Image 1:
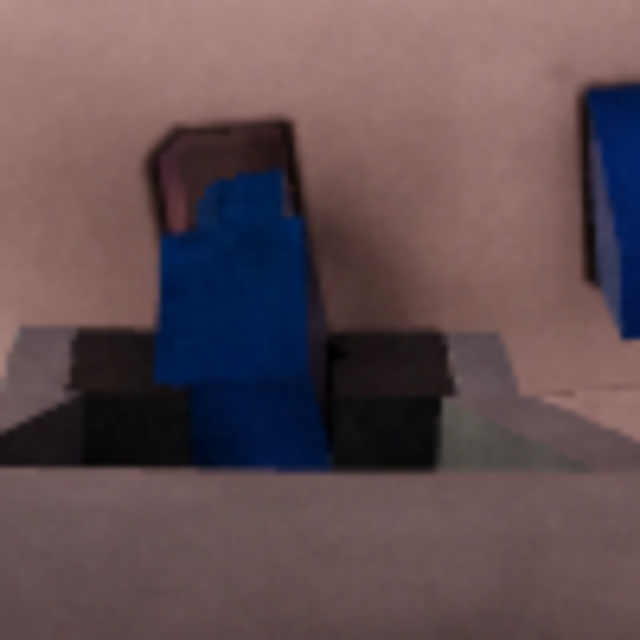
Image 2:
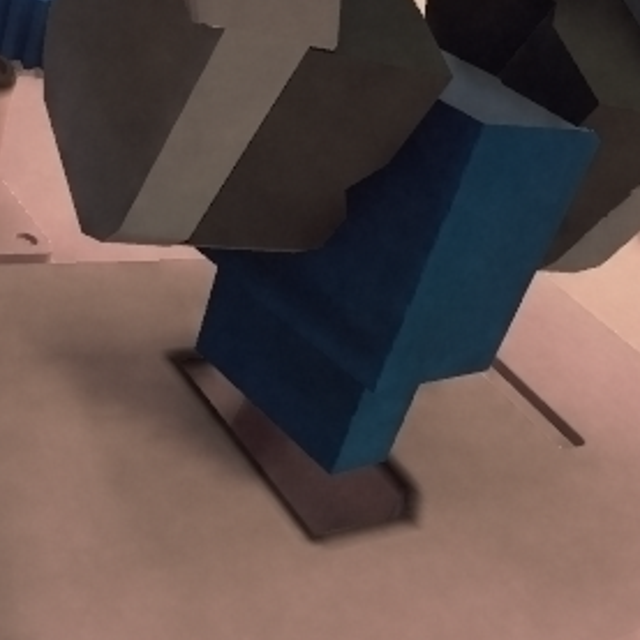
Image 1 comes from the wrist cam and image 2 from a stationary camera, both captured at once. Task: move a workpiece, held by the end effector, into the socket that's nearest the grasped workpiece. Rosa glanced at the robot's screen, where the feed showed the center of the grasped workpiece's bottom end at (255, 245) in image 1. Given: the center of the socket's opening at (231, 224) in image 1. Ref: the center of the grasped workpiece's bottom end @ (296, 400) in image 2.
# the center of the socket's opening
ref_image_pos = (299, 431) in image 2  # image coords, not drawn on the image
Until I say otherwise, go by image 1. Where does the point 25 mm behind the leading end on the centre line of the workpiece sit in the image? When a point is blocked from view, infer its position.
(257, 455)

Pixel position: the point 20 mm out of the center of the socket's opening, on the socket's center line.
(228, 367)

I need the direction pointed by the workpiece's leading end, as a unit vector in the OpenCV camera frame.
[-0.04, -0.66, 0.75]

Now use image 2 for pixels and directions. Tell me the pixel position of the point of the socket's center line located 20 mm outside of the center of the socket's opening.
(407, 212)

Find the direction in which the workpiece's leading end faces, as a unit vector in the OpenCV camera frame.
[-0.27, 0.80, 0.53]

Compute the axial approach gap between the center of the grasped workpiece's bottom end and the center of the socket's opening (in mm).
3.6 mm

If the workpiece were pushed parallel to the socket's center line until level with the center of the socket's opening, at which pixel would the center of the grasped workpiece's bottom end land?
(279, 436)

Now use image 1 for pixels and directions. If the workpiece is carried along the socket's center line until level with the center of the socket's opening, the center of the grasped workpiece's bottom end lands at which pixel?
(255, 221)

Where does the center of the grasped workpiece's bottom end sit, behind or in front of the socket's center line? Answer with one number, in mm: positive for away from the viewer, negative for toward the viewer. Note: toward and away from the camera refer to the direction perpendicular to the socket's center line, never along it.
-0.5

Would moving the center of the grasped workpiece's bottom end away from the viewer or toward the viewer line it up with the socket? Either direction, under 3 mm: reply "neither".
neither

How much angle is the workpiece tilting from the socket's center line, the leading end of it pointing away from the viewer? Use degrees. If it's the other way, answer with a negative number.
-5.7

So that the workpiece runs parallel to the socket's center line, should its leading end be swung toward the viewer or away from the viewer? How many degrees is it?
away, 5.7°

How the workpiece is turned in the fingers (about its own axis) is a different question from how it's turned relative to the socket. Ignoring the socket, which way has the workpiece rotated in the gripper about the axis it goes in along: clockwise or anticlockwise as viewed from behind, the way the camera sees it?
anticlockwise

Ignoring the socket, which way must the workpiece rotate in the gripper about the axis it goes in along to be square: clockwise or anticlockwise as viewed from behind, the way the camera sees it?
clockwise

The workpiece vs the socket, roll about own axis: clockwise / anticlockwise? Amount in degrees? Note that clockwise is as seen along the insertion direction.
anticlockwise, 3.1°

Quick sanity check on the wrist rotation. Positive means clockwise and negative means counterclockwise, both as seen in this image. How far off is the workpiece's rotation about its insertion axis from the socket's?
-3.1°

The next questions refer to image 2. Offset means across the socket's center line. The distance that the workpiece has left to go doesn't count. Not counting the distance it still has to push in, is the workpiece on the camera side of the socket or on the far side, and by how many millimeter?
On the camera side, 1.8 mm.

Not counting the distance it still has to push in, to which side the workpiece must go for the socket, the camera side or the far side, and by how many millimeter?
To the far side, 1.8 mm.
